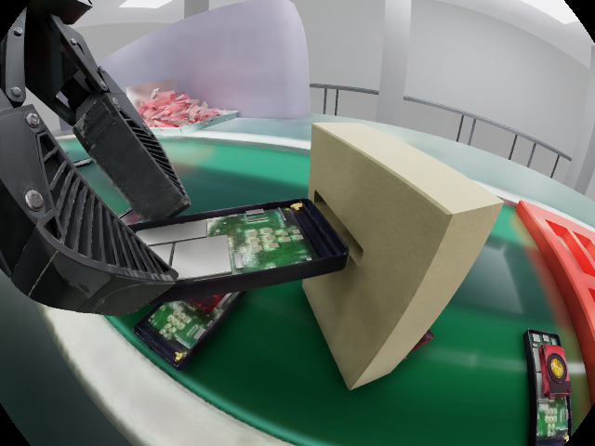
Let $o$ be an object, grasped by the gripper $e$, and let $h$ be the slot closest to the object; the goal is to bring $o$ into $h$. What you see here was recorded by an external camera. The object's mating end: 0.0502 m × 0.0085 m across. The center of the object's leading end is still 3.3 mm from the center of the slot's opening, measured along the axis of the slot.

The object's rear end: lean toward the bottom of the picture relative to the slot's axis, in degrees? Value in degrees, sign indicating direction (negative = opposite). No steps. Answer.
0

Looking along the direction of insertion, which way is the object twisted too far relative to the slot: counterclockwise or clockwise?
counterclockwise

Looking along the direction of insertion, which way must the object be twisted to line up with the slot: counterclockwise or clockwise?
clockwise

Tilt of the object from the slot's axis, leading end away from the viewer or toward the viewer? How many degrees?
0 deg

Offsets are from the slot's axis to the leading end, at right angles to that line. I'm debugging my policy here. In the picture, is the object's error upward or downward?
Downward

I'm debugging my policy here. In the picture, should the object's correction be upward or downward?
Upward

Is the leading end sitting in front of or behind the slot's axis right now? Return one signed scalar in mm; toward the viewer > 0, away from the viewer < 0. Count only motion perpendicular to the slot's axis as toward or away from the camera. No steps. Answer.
-2
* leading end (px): (326, 227)
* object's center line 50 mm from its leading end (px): (215, 246)
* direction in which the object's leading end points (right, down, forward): [0.95, -0.15, 0.26]
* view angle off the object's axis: 68 deg
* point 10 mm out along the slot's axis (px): (313, 226)
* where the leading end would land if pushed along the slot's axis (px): (333, 226)
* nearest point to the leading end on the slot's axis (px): (327, 223)
